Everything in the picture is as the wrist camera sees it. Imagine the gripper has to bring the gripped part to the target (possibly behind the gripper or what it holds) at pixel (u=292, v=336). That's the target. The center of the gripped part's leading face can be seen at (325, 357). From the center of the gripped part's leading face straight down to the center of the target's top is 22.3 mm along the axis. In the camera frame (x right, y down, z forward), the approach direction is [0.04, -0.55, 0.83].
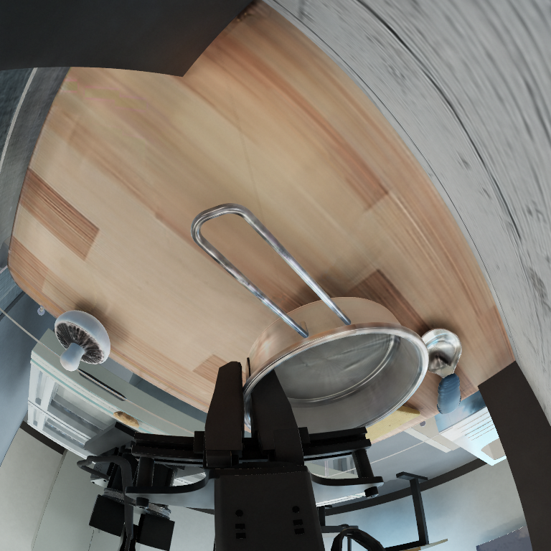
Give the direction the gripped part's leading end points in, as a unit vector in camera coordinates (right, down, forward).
[-0.14, -0.53, 0.84]
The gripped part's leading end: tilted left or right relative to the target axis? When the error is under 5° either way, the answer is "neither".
left
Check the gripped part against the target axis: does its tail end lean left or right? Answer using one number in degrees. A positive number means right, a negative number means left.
10
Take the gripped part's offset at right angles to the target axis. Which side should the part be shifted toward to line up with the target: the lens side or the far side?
the far side
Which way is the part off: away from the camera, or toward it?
toward
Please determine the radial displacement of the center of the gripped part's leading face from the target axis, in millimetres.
18.8
